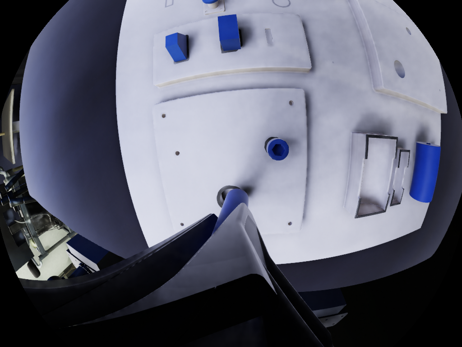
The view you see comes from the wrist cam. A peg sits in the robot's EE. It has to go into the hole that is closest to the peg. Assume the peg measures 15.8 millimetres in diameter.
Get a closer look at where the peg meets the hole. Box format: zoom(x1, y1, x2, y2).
zoom(190, 160, 290, 260)
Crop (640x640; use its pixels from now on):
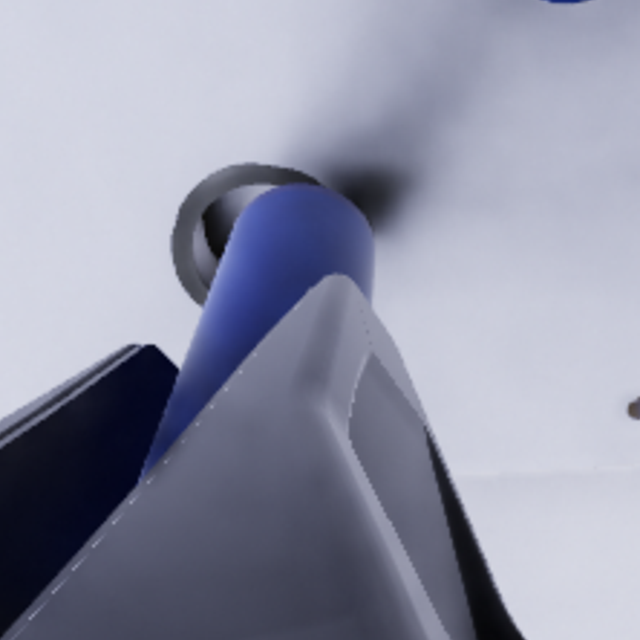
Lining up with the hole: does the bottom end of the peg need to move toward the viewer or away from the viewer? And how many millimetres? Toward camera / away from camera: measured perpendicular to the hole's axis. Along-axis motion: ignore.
Away, 4.7 mm
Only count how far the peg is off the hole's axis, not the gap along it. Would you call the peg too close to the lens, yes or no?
Yes
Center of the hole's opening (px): (264, 253)
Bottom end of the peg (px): (303, 249)
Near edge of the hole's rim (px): (279, 186)
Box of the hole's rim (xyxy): [191, 184, 337, 318]
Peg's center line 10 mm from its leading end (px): (293, 292)
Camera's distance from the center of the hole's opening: 12.2 cm
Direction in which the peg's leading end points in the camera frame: [0.13, -0.28, 0.95]
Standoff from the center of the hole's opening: 6.5 mm
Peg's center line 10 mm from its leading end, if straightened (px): (294, 292)
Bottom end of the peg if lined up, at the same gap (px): (257, 278)
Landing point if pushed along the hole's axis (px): (307, 225)
